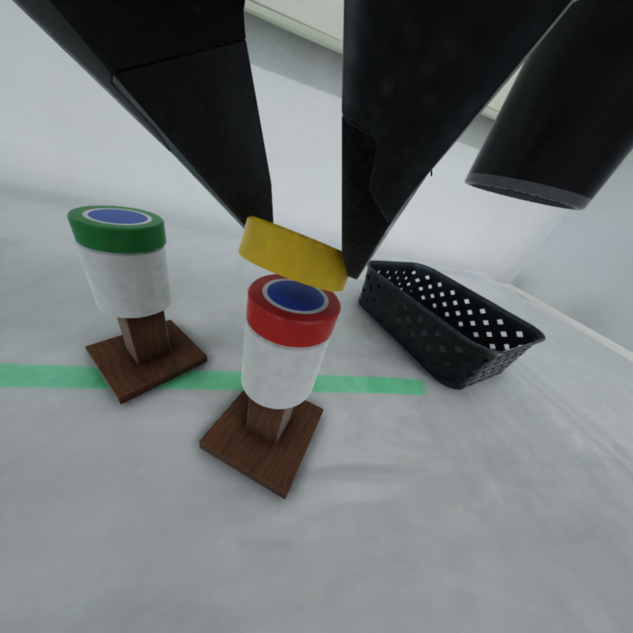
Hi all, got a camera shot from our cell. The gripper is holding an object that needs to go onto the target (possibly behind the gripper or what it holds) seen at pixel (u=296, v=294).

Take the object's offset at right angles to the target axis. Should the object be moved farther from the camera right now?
Yes
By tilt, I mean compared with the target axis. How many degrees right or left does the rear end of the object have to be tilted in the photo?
8.1° left.
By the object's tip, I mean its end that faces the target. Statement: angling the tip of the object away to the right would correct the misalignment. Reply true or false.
true
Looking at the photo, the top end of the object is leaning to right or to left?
right
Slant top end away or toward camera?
toward
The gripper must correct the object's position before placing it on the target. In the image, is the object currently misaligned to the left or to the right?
To the left
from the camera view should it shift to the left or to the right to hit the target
to the right
